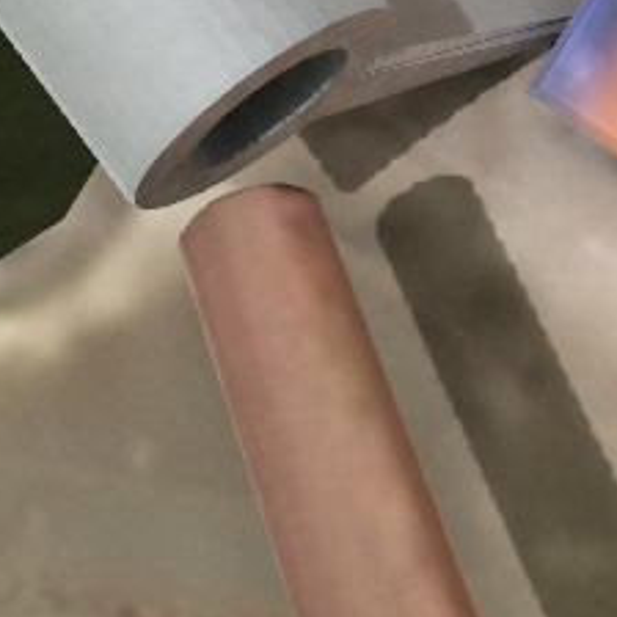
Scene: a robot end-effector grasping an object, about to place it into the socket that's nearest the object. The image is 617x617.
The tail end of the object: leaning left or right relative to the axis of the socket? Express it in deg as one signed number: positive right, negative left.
-16
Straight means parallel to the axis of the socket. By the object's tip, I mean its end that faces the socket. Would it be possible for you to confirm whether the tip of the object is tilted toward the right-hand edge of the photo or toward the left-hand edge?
It is tilted toward the right-hand edge.
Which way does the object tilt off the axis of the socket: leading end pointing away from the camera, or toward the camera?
Away
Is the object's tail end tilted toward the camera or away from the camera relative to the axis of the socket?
Toward
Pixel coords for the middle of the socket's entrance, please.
[268, 110]
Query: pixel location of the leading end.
[245, 211]
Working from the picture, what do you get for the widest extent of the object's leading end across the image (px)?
149 px
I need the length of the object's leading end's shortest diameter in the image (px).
61 px
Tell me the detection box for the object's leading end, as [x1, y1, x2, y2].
[173, 173, 315, 248]
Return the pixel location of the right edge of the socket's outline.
[348, 51]
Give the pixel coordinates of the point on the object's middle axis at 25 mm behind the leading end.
[367, 563]
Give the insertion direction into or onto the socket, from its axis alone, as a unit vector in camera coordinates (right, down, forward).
[-0.61, -0.78, 0.14]
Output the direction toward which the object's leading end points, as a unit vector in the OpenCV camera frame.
[-0.36, -0.85, 0.40]
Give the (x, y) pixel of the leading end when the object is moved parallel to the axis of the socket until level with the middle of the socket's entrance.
[208, 162]
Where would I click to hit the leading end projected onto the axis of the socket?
[306, 159]
